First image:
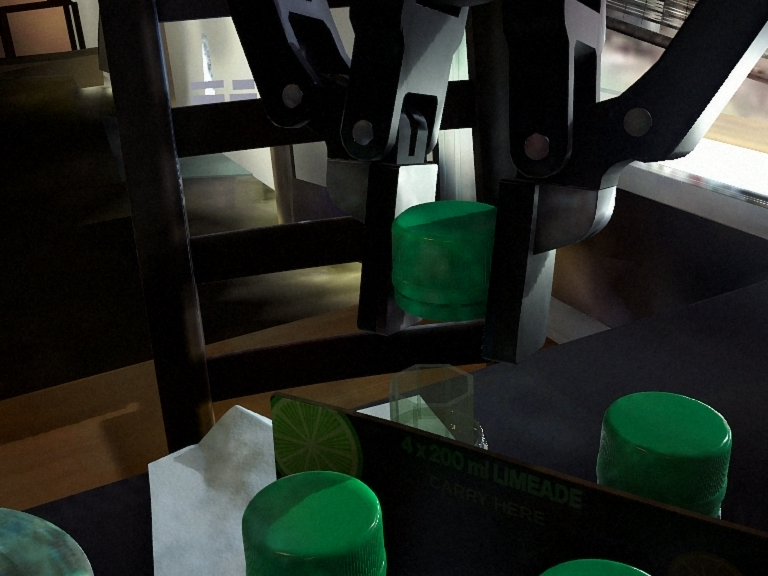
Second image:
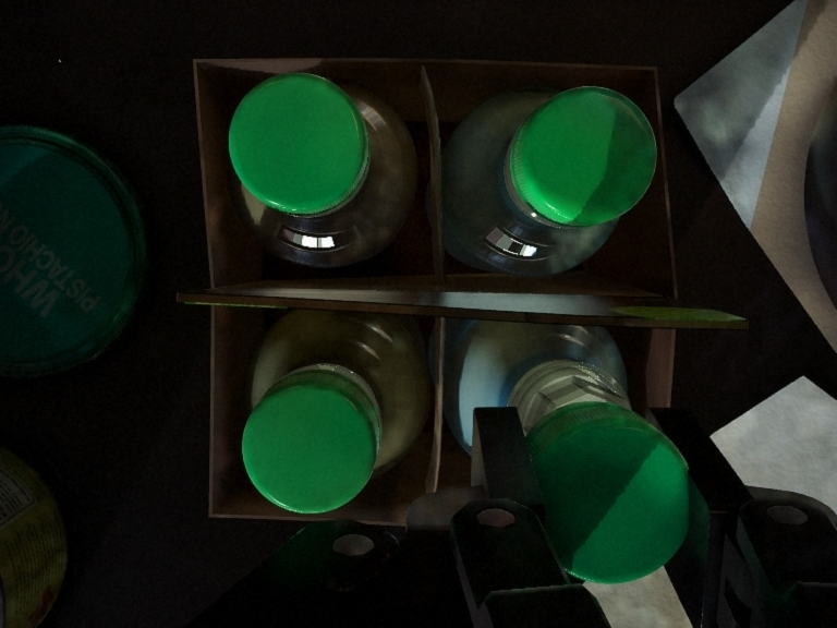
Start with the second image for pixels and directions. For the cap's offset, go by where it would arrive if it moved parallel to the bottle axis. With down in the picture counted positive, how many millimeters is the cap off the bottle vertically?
1.6 mm

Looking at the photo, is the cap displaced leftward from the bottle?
Yes

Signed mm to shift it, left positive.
-4.7 mm

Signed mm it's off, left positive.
4.7 mm
